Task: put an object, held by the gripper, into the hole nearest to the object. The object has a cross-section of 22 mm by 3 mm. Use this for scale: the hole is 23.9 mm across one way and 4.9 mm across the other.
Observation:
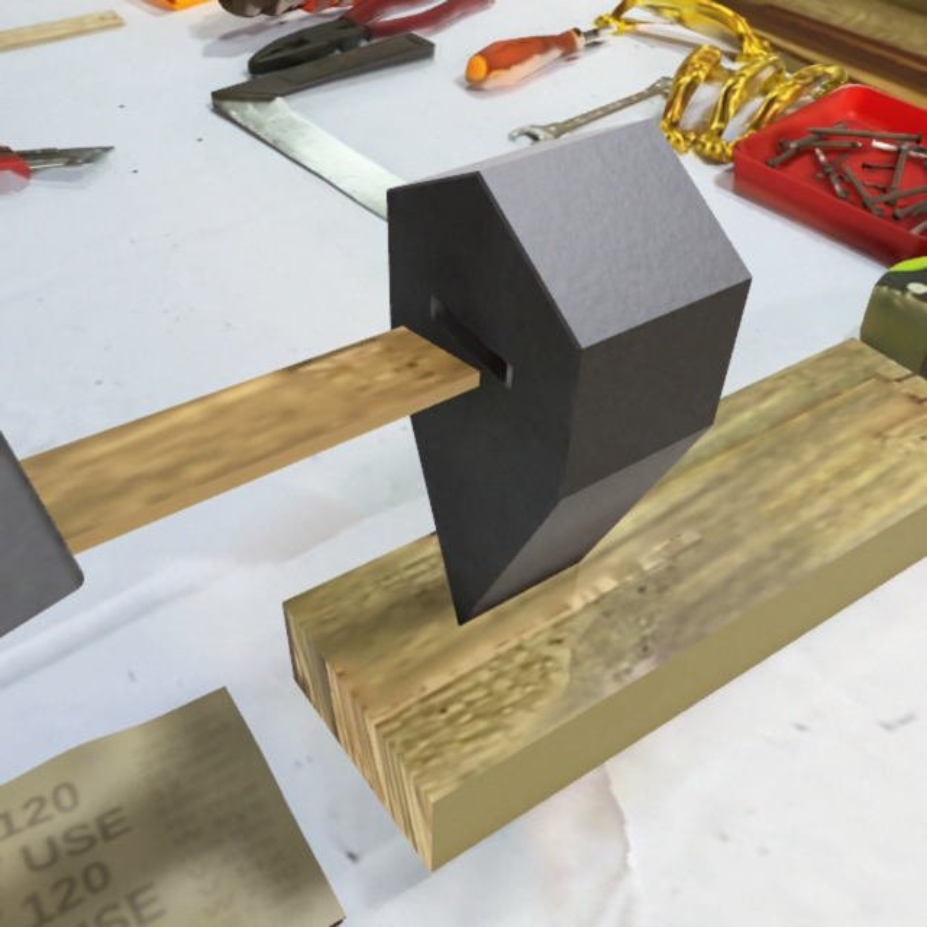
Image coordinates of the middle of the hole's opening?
x=469, y=340
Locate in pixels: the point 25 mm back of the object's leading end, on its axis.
x=331, y=396
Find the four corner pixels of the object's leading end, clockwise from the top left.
x=402, y=326, x=480, y=371, x=478, y=386, x=402, y=339
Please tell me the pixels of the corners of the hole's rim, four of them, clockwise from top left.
x=435, y=299, x=507, y=363, x=505, y=384, x=434, y=319
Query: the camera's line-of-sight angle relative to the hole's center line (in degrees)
62
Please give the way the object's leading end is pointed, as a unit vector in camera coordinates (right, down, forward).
[0.74, -0.35, 0.57]
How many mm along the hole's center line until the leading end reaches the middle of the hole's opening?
6.1 mm
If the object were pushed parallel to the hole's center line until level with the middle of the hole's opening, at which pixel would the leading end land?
x=466, y=344
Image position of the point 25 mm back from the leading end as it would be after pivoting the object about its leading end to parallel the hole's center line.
x=322, y=401
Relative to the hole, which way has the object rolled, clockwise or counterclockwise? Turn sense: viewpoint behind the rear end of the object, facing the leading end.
Counterclockwise
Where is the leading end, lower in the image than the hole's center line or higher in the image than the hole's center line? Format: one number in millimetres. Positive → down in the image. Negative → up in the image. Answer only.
+0.5
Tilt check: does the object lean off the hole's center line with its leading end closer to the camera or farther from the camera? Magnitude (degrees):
10° farther
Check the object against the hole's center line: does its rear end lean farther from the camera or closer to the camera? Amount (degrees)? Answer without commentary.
10° closer
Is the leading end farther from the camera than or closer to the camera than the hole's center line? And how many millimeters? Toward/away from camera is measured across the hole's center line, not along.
1.7 mm farther
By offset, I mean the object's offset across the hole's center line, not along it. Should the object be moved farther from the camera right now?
No
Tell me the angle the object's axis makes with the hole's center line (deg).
10
